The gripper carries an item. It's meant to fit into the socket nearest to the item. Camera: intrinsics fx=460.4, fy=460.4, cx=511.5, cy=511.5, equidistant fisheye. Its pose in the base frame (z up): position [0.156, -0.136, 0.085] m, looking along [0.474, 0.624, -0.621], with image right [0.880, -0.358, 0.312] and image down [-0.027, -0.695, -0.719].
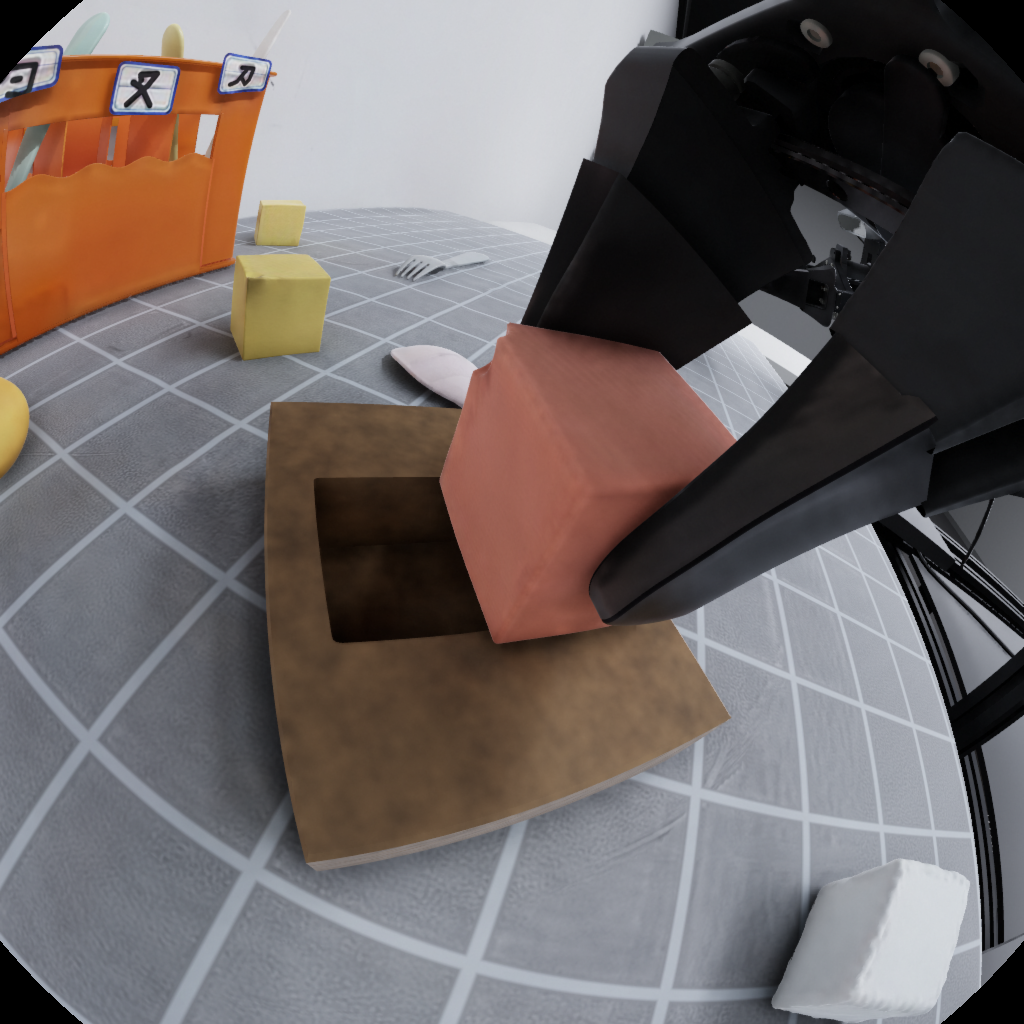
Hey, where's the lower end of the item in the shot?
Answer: [549, 548]
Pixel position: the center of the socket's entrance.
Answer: [423, 545]
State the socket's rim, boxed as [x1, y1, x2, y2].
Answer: [312, 477, 553, 649]
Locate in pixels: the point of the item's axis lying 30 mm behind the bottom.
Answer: [622, 426]
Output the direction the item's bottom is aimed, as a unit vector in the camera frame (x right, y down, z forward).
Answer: [-0.31, 0.65, 0.70]
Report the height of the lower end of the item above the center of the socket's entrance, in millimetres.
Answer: 4.3 mm
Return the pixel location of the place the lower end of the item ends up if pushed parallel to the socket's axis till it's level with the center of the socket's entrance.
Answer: [541, 563]
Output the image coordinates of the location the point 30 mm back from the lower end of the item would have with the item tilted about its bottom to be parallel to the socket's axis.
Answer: [619, 415]
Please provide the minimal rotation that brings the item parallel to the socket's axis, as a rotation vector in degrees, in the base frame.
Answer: [-6, 2, 0]
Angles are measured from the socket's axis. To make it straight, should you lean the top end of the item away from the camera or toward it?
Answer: away
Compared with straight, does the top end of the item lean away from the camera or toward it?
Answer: toward
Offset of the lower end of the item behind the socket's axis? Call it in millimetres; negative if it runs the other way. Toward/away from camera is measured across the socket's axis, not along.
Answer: 7.7
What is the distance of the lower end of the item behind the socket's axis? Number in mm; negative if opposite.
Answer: 7.7
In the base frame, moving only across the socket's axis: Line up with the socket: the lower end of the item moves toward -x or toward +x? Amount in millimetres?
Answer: -x, 22.2 mm
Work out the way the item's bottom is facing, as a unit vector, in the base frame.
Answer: [0.04, 0.10, -0.99]
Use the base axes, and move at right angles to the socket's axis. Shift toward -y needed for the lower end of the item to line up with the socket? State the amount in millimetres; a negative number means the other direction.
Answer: -6.4
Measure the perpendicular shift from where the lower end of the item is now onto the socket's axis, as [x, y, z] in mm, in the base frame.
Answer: [-22.2, 6.4, 0.0]
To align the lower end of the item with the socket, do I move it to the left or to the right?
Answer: Left
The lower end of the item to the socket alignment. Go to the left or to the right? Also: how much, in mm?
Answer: Left, 21.8 mm
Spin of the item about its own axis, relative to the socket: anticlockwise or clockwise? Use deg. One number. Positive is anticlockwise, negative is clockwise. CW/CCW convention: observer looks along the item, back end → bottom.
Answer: -1
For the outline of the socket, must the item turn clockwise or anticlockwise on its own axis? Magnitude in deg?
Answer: Anticlockwise, 1°
